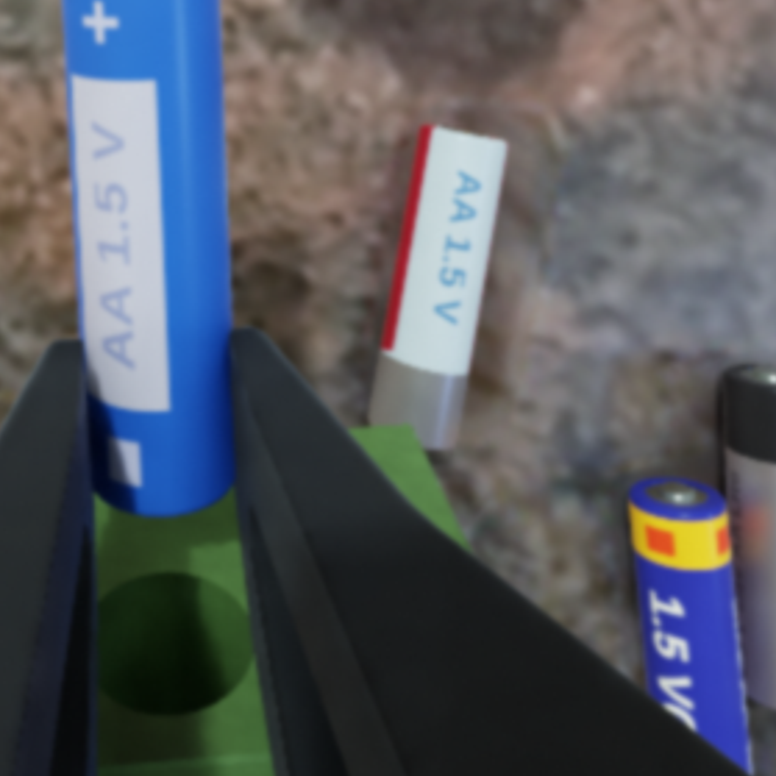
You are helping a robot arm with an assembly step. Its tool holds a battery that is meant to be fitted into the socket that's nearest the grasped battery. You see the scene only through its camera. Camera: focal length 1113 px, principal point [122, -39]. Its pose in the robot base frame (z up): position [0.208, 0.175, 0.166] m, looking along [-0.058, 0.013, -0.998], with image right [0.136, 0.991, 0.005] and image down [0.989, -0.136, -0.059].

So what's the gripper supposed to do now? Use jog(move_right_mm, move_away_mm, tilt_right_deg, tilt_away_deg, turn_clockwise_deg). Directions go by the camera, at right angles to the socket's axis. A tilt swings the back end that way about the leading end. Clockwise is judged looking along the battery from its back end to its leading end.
jog(-0.3, 0.5, 0, -7, 0)

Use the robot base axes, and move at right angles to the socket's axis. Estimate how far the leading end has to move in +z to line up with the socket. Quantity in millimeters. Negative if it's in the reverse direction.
-0.5

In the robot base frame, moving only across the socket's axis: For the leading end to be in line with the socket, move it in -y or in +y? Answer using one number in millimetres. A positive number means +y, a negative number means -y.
-0.3

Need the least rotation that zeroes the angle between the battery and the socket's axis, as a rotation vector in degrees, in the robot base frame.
[1, 7, 1]

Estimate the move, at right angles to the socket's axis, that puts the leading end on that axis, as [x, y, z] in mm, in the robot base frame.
[-0.2, -0.3, -0.5]

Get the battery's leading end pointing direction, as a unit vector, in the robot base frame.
[0.98, -0.09, -0.17]

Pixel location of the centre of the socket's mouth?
[167, 638]

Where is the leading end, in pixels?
[162, 478]

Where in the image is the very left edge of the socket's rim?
[81, 642]

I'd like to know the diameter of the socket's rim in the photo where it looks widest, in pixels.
173 px

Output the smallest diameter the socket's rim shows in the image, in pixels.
143 px

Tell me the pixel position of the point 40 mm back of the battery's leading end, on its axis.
[143, 57]

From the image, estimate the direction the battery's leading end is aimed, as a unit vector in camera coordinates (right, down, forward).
[0.05, 0.99, 0.11]

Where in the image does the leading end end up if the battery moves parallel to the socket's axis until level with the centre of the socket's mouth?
[171, 642]
